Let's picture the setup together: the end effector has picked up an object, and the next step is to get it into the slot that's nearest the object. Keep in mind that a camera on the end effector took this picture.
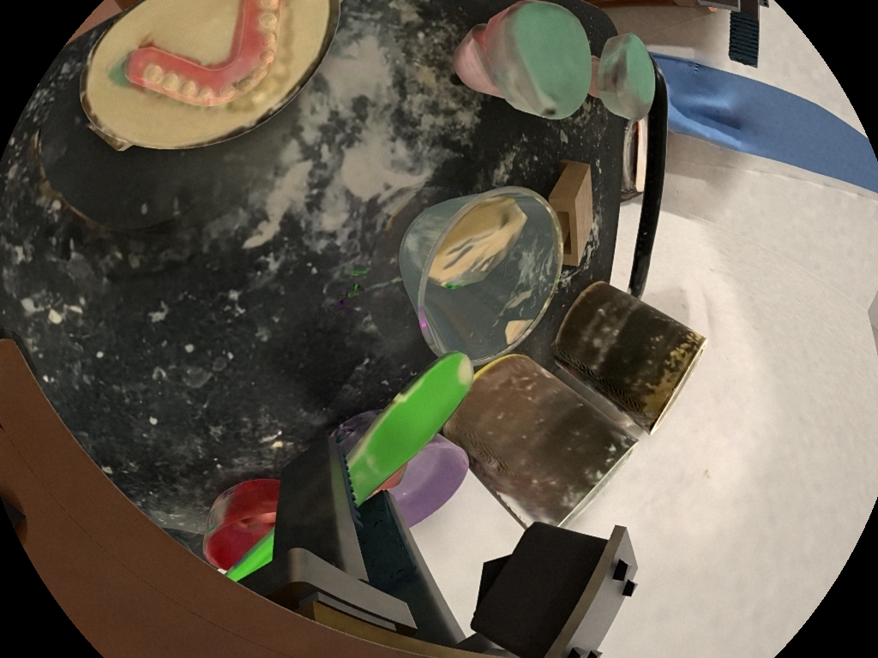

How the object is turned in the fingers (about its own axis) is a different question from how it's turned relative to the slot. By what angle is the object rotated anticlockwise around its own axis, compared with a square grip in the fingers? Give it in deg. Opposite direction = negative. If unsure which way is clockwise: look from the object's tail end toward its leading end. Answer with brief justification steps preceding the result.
Across its leading end, its midline runs from (464, 351) to (474, 371)
Square in the fingers, that would run from (462, 350) to (476, 372)
So it's rolled about 13° clockwise
=> -13
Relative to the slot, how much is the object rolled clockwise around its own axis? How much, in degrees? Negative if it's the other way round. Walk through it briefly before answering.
Across its leading end, its midline runs from (464, 351) to (474, 371)
Matched to the slot, that would run from (466, 351) to (472, 370)
So it's rolled about 11° anticlockwise
=> -11
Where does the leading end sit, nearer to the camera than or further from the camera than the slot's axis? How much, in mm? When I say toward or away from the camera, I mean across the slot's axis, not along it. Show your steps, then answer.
Leading end at (469, 361), slot at (564, 233)
Gap along the axis ≈ 115.5 mm
Pushed straight in, it lands at (547, 222)
Its miss has a component of 2.2 px nearer to the camera
Scale that way ≈ 1.22 px/mm
Offset = 2.2 / 1.22 = 1.8 mm
=> nearer, 1.8 mm
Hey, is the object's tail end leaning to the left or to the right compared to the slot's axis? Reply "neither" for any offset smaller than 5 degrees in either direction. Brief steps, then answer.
Leading end at (469, 361)
50 mm back along its center line: (388, 447)
If it were straight, that would be at (408, 462)
The difference has a component of 24.4 px to the left
At about 2.63 px/mm, that's 24.4 / 2.63 = 9.3 mm
Its tail end leans asin(9.3 / 50) = 11° that way, so its leading end points to the right
=> left
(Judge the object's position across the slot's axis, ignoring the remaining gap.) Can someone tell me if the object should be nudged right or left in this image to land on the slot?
It should be nudged right.
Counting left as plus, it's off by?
13.3 mm
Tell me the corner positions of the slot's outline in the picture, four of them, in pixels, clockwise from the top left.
(556, 210), (568, 211), (571, 254), (560, 253)
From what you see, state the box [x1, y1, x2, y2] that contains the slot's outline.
[556, 210, 571, 254]
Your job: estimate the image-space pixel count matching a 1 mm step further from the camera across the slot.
1.2
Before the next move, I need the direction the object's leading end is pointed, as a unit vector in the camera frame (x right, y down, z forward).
[0.65, -0.62, 0.44]
